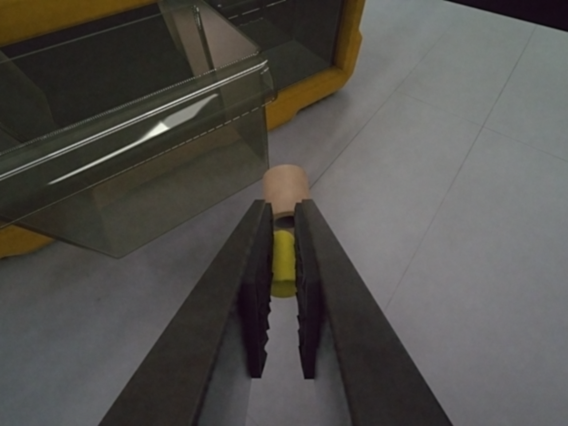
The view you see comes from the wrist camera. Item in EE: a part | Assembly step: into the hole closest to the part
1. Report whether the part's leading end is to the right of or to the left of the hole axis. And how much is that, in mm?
Left, 3.7 mm
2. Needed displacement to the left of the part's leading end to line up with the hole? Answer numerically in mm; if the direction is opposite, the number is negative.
-3.7
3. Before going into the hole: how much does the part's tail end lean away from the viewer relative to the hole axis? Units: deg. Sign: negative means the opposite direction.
-19.4
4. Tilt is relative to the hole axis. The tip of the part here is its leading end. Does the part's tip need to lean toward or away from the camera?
It needs to lean toward the camera.
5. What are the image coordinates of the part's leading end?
(281, 234)
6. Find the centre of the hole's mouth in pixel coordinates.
(288, 222)
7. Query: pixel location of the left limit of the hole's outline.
(274, 223)
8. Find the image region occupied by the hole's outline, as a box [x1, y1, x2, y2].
[274, 215, 303, 228]
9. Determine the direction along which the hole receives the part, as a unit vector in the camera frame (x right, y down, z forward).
[-0.07, -0.89, 0.46]
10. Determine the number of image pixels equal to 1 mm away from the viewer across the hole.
1.0
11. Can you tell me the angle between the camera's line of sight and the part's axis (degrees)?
48.8 deg
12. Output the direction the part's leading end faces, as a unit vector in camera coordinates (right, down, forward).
[-0.07, -0.68, 0.73]
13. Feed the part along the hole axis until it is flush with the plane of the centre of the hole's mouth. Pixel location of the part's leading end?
(280, 219)
